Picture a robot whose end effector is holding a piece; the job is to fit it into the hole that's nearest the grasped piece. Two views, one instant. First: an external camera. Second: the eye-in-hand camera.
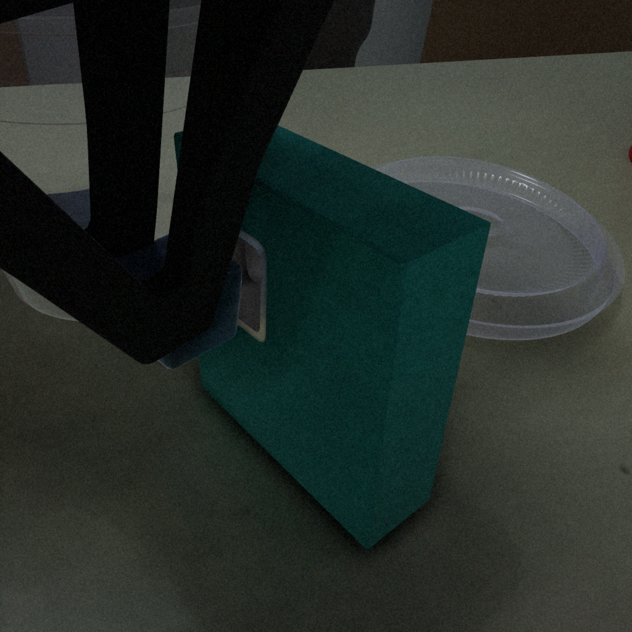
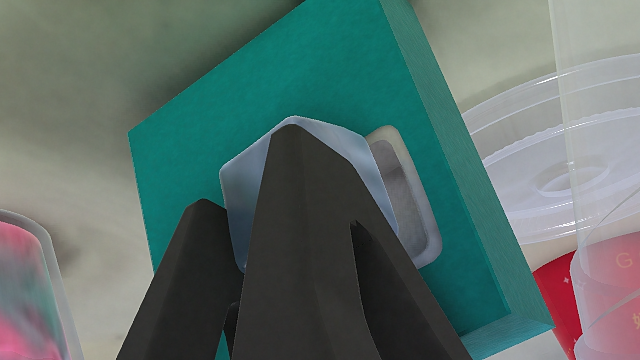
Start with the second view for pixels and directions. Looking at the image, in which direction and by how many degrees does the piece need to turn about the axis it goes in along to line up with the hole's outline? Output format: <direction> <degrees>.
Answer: counterclockwise 3

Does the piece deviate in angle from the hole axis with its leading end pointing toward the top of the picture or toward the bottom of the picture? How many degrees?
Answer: 6° up

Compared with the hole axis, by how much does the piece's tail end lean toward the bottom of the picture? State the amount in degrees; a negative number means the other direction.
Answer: 6

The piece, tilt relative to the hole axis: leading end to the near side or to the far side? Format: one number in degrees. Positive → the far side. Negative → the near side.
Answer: -4

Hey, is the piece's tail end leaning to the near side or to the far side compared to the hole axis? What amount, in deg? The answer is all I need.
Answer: 4° to the far side
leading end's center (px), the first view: (214, 281)
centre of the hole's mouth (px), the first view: (229, 273)
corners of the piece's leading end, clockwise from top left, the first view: (182, 224), (246, 262), (245, 336), (187, 296)
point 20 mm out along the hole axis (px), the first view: (139, 310)
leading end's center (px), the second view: (344, 210)
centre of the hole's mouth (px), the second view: (355, 219)
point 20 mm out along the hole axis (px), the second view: (279, 189)
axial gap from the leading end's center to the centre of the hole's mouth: 3.5 mm
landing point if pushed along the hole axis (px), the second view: (356, 215)
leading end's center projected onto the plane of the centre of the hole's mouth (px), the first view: (229, 275)

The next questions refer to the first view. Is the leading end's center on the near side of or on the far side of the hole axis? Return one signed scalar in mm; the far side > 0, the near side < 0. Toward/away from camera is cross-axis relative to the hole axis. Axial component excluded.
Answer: 0.6
